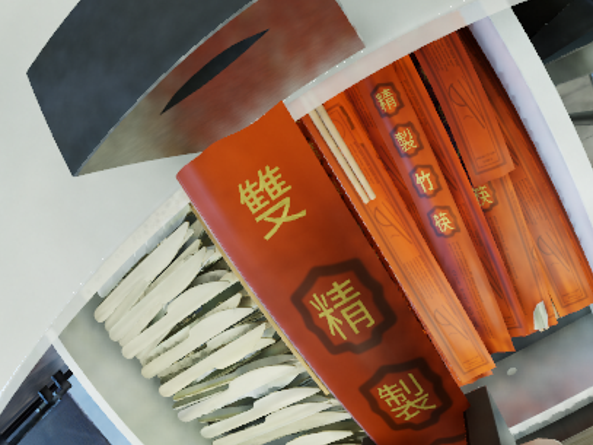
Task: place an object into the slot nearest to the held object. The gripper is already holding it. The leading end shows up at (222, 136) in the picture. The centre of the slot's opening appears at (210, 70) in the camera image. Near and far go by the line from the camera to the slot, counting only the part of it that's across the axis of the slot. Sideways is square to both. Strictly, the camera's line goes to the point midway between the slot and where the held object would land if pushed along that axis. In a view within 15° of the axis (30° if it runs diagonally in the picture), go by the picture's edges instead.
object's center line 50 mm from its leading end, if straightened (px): (358, 340)
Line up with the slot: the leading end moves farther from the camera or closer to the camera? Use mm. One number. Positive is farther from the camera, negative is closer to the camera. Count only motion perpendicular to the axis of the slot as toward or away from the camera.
3.3
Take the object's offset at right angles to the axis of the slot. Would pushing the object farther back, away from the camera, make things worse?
No
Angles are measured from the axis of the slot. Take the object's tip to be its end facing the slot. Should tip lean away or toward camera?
away
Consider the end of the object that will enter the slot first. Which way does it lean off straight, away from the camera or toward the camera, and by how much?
Toward the camera, 3.6°
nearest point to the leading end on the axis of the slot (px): (244, 126)
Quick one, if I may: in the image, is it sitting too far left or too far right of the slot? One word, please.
left
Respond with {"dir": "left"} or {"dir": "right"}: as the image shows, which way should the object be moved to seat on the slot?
{"dir": "right"}
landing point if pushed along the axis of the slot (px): (188, 78)
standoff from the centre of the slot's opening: 15.0 mm
